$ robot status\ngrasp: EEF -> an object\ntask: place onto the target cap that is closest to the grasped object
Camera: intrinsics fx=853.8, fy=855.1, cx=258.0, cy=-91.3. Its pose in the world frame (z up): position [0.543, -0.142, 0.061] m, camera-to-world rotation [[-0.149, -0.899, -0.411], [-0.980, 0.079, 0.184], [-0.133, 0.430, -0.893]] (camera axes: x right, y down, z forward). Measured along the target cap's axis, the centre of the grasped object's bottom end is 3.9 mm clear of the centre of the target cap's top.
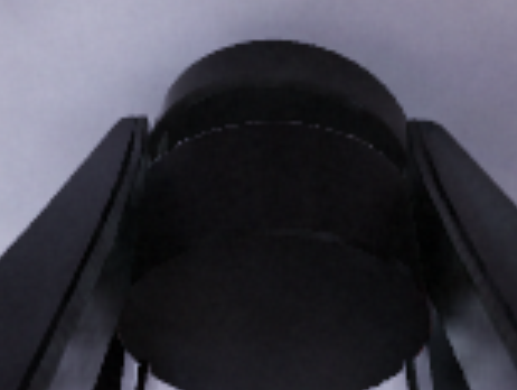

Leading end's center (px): (272, 216)
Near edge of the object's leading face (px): (291, 119)
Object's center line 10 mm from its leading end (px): (273, 301)
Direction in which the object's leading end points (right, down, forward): [0.00, -0.56, 0.83]
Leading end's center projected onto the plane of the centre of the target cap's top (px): (276, 191)
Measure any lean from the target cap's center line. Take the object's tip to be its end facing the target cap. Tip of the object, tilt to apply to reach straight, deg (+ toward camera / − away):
-7.8°
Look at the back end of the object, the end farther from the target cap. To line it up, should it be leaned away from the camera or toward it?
Toward it
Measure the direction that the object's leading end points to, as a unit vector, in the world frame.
[0.17, 0.11, -0.98]
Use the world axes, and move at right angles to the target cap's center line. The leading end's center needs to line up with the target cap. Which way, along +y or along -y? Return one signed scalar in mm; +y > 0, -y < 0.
0.0
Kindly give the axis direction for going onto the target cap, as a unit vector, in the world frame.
[0.00, 0.00, -1.00]
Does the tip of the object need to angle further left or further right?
Further right
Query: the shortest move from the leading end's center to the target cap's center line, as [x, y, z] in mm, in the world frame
[0.3, 0.0, 0.0]
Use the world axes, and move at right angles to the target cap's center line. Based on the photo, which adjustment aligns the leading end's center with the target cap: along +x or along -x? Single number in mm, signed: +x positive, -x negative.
0.3
